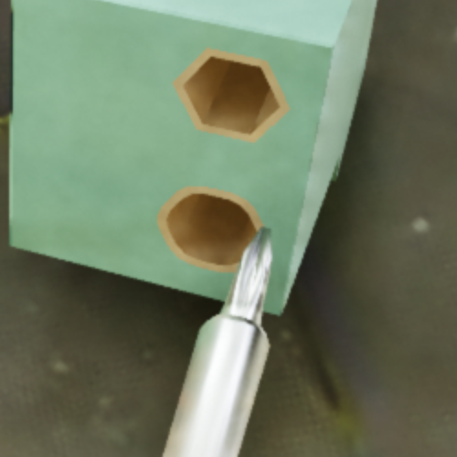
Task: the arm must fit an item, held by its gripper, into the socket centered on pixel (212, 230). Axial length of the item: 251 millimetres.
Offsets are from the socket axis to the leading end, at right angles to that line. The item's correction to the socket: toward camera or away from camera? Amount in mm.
Away from camera, 7 mm.

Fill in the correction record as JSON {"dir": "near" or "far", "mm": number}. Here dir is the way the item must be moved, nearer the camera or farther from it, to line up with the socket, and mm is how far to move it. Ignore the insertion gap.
{"dir": "far", "mm": 7}

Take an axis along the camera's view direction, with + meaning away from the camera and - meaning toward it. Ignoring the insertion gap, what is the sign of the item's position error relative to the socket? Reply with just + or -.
-

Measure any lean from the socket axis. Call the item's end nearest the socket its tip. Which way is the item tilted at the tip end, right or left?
Left

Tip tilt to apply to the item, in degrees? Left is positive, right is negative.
-5°

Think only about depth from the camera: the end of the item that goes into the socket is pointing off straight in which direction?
Toward the camera

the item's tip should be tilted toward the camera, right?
no

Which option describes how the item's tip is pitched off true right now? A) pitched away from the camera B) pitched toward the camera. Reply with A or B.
B

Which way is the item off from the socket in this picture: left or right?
right

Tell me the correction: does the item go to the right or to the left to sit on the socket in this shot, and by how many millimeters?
To the left, 7 millimeters
